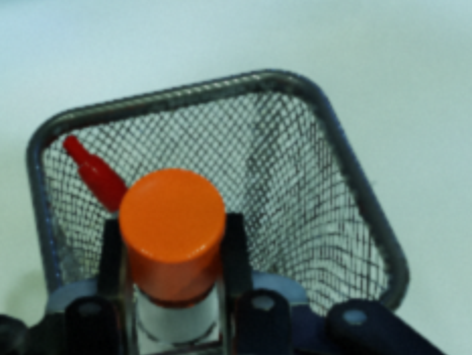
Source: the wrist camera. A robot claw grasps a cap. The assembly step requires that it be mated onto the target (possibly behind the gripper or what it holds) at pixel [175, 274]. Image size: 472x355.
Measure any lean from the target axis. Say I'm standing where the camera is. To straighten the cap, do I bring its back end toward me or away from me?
Away
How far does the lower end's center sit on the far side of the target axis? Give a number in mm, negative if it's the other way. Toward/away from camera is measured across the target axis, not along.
0
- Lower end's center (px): (174, 256)
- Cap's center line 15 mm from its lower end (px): (172, 231)
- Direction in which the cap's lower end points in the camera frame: [0.09, 0.38, 0.92]
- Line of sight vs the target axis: 34°
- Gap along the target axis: 10 mm
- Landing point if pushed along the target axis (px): (175, 276)
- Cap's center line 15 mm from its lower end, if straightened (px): (173, 223)
